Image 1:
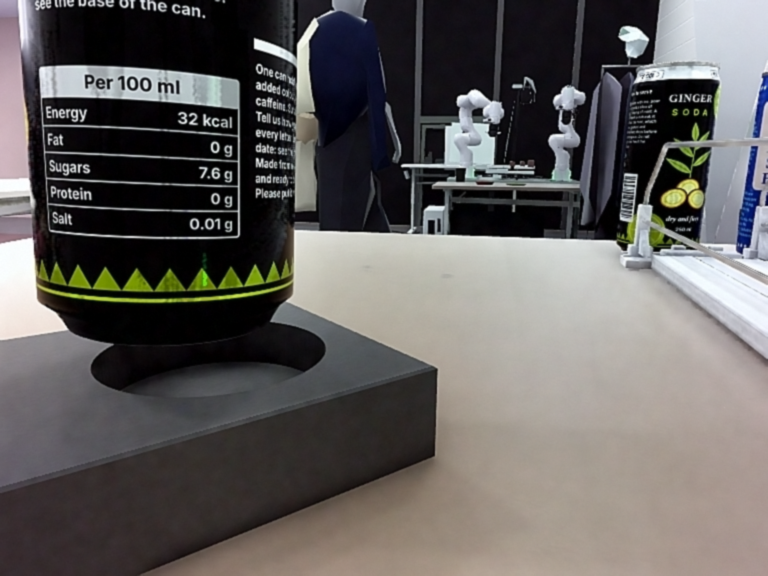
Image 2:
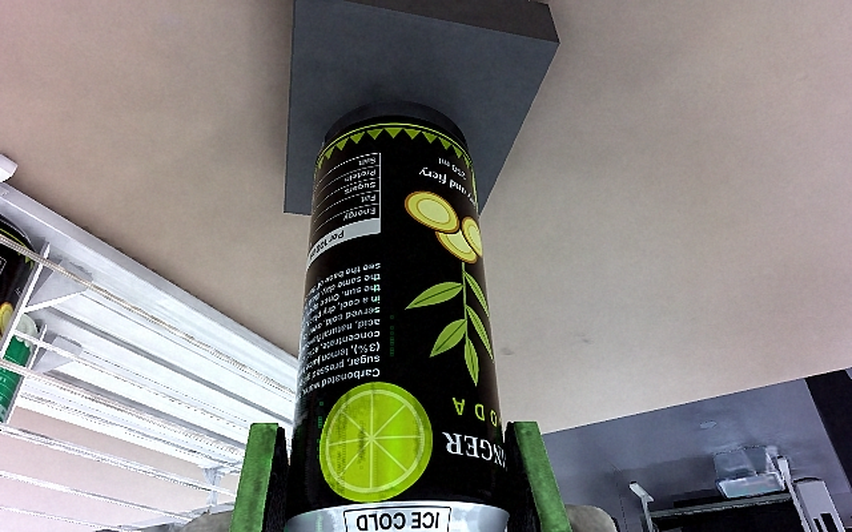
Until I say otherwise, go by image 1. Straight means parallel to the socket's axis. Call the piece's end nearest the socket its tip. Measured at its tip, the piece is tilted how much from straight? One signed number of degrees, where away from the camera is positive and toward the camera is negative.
-2°

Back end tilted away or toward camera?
away

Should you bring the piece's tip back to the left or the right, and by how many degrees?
The right, 3°

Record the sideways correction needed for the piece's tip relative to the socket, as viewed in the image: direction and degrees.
Right, 3°

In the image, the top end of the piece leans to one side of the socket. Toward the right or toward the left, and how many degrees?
Toward the right, 3°

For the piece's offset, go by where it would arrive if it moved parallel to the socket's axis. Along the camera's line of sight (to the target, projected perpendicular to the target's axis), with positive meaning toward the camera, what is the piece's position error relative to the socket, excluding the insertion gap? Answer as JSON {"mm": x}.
{"mm": 5.4}

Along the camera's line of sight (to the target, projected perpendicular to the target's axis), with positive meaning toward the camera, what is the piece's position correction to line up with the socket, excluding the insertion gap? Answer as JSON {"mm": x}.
{"mm": -5.4}

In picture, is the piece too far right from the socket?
No
